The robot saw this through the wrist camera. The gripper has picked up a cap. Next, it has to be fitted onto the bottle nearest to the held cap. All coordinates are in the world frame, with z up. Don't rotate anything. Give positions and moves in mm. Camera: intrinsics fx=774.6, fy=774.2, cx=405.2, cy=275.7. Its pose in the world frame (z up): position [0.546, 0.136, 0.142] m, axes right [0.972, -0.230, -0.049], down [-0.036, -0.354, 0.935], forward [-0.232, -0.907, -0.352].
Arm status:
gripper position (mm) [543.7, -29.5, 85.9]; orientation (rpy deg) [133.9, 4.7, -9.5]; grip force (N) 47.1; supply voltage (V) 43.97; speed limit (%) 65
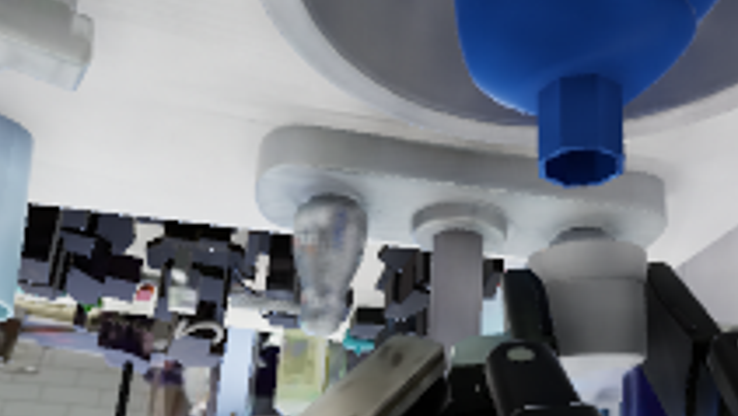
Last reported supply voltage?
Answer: 43.97 V
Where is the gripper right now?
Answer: [543.7, -29.5, 85.9]
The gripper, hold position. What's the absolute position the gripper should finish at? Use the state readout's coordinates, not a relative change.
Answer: [543.7, -29.5, 85.9]
